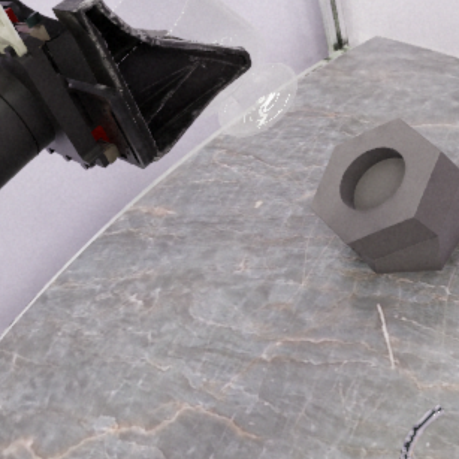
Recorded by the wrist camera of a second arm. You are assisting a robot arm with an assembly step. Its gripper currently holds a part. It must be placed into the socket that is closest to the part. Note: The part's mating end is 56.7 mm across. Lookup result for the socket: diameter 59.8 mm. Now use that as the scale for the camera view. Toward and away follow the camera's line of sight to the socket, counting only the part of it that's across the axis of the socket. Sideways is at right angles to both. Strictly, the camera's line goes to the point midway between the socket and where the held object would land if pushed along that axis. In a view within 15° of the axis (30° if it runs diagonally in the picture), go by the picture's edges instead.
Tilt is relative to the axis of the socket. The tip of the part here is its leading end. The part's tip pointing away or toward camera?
away
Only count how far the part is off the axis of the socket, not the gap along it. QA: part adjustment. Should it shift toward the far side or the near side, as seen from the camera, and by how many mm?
Far side, 6.6 mm
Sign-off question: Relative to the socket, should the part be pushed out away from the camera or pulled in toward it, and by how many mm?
Out away from the camera, 6.6 mm
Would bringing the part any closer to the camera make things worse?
Yes
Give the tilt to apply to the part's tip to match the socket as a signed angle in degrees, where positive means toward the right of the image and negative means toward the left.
+2°
